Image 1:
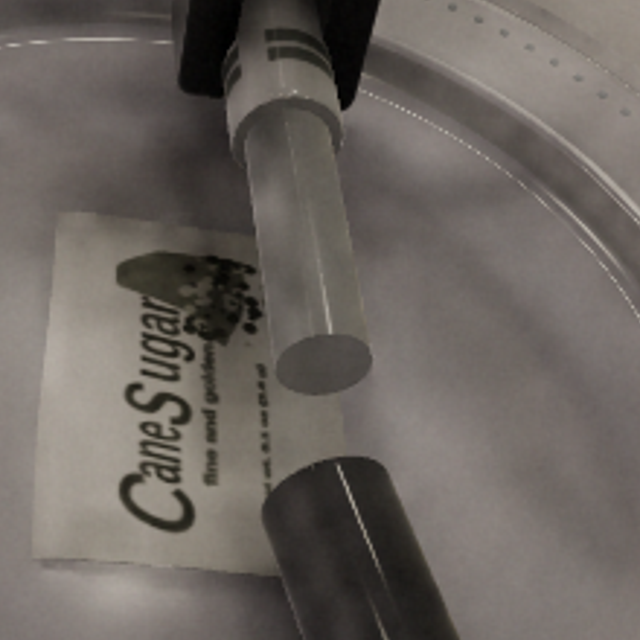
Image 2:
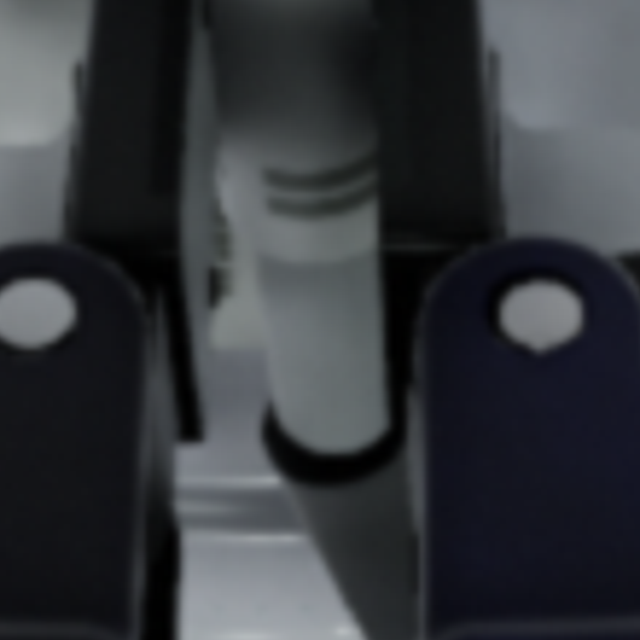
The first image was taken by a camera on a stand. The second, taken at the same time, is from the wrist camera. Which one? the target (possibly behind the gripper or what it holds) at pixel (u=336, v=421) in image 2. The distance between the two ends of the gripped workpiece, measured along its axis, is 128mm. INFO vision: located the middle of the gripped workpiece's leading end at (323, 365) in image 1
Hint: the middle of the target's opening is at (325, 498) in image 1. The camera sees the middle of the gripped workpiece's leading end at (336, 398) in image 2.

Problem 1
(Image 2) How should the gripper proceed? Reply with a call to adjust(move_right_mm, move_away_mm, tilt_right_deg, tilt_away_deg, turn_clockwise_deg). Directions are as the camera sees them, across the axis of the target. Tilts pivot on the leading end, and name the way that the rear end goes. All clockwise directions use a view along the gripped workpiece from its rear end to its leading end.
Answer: adjust(-0.8, 6.6, -8, 8, 0)
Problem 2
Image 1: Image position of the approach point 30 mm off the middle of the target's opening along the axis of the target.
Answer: (247, 302)
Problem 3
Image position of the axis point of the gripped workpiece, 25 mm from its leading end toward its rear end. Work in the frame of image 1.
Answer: (298, 204)
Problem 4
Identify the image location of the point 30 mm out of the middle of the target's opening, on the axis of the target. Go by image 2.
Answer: (258, 245)
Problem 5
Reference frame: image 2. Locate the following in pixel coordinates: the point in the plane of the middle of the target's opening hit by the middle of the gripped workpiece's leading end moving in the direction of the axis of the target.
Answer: (369, 471)
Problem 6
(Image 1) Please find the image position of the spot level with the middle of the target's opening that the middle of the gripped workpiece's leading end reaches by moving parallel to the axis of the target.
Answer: (364, 460)
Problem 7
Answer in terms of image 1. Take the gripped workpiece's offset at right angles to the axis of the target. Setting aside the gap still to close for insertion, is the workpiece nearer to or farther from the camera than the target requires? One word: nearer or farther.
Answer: nearer
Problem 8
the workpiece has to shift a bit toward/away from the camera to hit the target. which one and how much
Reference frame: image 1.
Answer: away, 3.9 mm
